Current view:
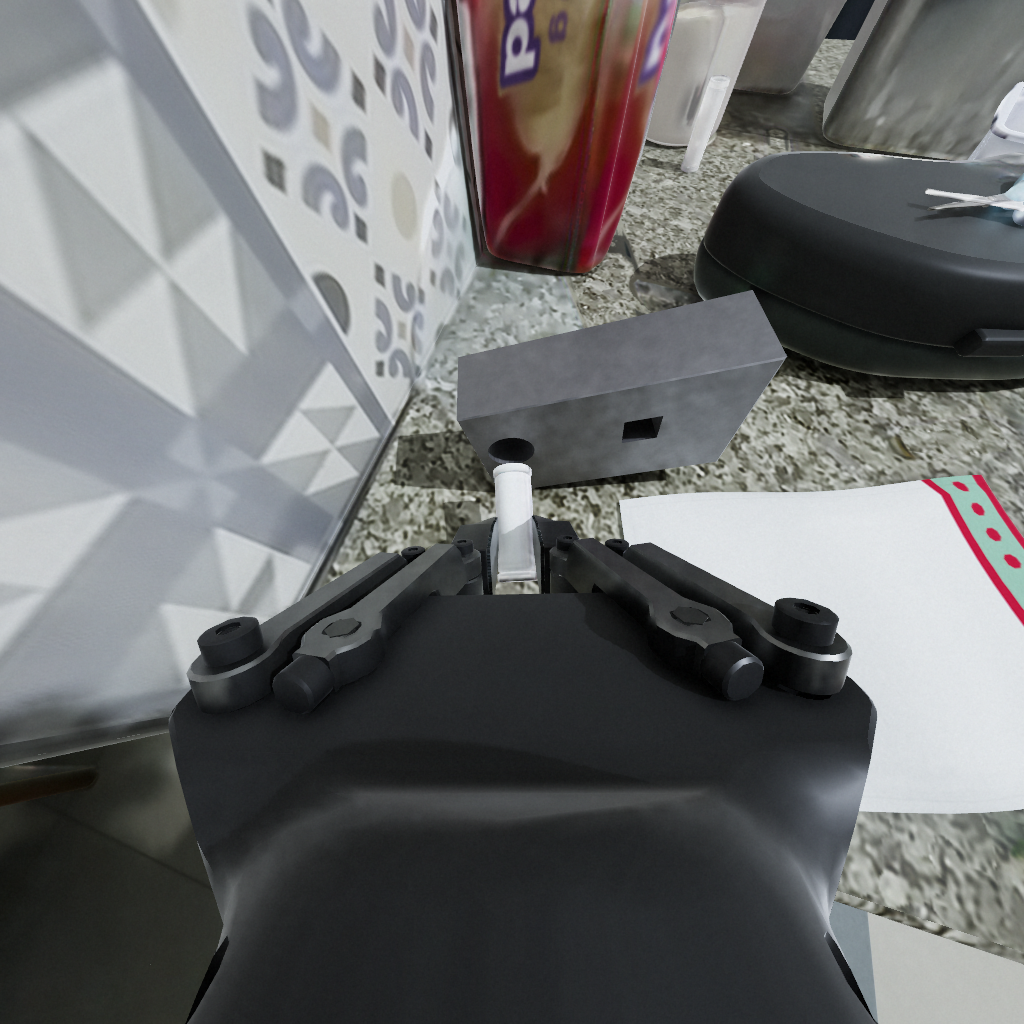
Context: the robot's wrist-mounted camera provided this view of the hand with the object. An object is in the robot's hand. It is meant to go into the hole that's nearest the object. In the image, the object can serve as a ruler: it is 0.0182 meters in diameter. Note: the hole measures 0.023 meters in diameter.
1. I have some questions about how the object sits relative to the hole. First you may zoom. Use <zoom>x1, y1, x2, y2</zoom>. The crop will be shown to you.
<zoom>410, 390, 620, 600</zoom>
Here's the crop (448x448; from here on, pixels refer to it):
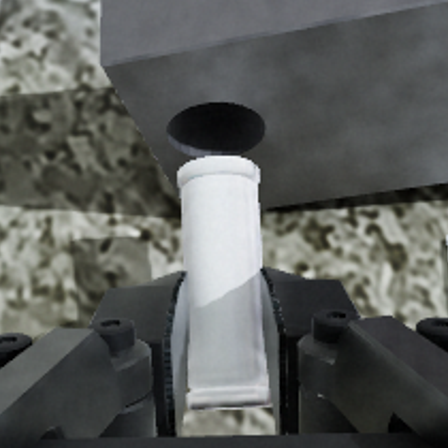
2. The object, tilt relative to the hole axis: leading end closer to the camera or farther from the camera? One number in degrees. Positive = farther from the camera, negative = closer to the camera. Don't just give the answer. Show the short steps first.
If it were straight, the object would be seen about 59° from end-on
It's seen about 70° from end-on
Its tail end leans 70 - 59 = 11° farther from the camera, so its leading end points closer to the camera
=> -11
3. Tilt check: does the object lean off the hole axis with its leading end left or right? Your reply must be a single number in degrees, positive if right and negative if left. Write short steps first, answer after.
Leading end at [217, 169]
50 mm back along its center line: [229, 393]
If it were straight, that would be at [229, 388]
The difference has a component of 0.2 px right
At about 4.89 px/mm, that's 0.2 / 4.89 = 0.0 mm
Its tail end leans asin(0.0 / 50) = 0° that way
=> 0
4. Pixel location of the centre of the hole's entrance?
[216, 132]
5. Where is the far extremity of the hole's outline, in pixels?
[217, 158]
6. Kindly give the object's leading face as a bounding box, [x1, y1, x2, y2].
[177, 154, 258, 183]
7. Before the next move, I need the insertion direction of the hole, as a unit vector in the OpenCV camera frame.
[-0.05, -0.92, 0.39]
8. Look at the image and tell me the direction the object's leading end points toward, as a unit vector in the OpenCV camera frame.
[-0.05, -0.97, 0.23]
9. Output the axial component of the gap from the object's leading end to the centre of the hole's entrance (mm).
9.8
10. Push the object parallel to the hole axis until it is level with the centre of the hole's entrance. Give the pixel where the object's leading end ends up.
[216, 133]
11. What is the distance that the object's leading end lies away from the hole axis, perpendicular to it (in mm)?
0.4
